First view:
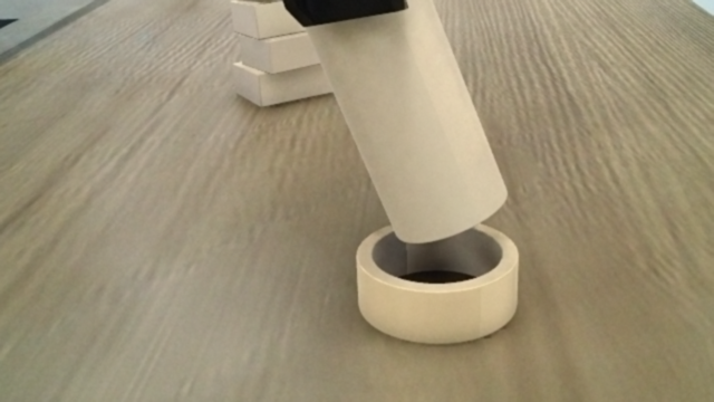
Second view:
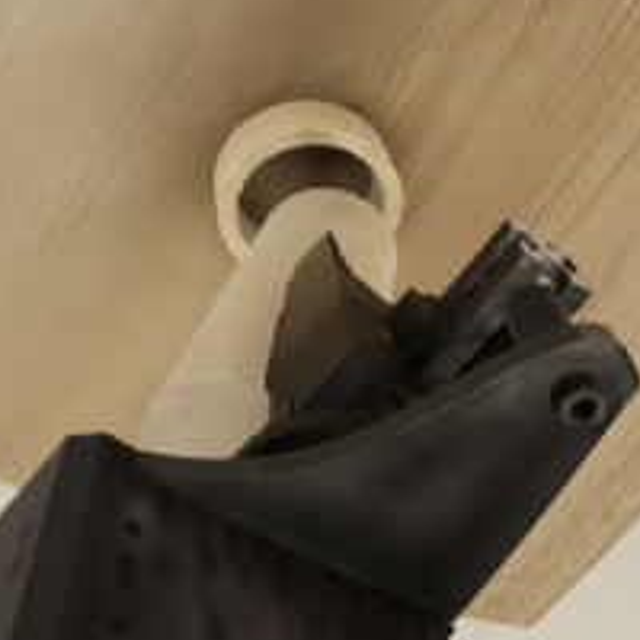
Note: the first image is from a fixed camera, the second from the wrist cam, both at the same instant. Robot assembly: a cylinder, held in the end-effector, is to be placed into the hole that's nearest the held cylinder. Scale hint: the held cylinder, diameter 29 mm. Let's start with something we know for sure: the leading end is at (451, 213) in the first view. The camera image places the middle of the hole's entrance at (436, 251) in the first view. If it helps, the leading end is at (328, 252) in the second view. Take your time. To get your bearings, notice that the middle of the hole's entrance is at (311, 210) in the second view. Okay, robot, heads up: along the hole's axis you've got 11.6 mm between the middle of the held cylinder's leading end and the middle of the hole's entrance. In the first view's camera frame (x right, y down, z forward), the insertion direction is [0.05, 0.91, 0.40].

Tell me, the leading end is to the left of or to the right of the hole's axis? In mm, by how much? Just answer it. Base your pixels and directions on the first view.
right, 3.7 mm
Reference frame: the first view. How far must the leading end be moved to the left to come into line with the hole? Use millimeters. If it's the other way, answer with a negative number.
3.7
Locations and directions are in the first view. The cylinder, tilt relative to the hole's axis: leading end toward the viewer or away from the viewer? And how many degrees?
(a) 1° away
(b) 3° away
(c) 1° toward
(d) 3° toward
d
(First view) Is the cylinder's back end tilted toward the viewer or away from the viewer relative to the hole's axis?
away
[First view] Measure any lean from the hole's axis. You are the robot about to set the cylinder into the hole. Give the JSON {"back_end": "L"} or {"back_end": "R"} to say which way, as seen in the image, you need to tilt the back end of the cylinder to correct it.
{"back_end": "R"}
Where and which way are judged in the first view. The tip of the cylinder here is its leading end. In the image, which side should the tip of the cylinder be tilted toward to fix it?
Left
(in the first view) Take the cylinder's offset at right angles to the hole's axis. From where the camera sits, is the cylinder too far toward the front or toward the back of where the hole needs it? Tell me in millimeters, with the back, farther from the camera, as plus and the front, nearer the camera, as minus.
-2.2 mm
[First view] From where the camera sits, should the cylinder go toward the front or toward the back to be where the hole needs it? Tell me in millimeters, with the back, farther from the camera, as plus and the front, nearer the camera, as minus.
+2.2 mm
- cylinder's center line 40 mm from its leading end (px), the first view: (388, 63)
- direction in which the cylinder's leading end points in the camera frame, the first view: [0.39, 0.87, 0.29]
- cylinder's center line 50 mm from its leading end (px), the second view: (289, 349)
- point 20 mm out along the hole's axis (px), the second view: (325, 259)
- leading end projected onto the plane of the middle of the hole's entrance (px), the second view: (320, 224)
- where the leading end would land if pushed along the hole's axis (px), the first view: (451, 255)
